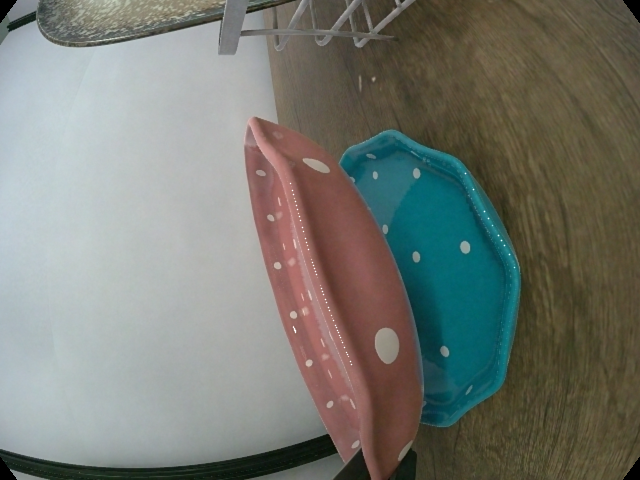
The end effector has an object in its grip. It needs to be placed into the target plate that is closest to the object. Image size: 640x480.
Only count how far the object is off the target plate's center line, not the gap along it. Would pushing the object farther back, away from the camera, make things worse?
No
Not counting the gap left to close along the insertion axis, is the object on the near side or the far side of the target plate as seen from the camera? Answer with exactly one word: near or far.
near
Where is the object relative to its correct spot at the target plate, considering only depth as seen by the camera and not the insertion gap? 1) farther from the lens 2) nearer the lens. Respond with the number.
2
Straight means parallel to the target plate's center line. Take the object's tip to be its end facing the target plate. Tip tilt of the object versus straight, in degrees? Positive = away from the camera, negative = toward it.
-9°
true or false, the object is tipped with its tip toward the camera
true
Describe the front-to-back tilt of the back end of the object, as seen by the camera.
Leaning away from the camera
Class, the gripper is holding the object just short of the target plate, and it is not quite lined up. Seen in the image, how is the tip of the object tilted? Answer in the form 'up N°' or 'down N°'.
up 6°
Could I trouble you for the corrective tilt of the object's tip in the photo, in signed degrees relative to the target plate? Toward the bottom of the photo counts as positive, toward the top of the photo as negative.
+6°
